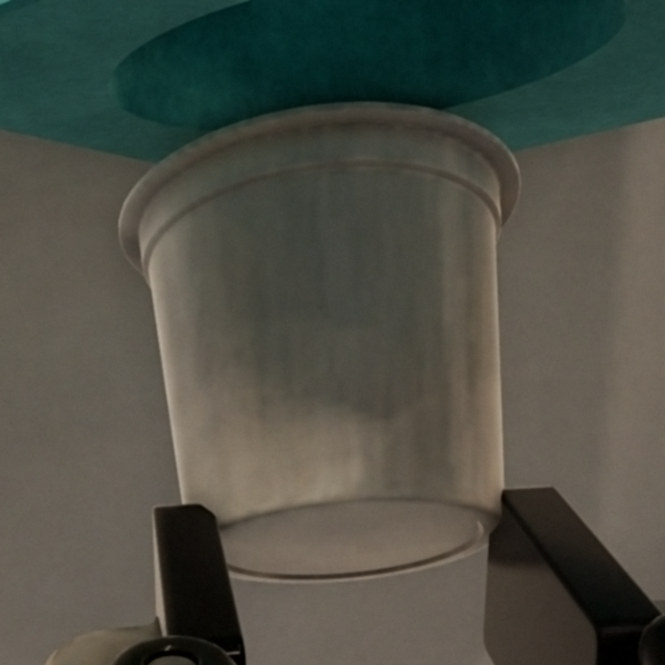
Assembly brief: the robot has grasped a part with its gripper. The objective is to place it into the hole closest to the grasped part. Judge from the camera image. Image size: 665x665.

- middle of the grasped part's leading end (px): (315, 216)
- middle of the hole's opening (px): (358, 63)
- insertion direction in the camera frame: [-0.08, -0.99, -0.06]
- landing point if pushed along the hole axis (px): (308, 132)
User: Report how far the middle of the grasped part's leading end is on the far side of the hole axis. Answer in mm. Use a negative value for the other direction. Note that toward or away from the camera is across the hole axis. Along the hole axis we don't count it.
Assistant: 27.6
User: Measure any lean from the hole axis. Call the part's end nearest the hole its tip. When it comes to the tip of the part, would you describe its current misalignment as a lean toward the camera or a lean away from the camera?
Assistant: Away
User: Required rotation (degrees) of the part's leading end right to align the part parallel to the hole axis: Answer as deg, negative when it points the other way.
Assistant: 1
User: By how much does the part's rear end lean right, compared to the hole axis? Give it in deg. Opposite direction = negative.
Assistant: 1
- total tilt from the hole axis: 18°
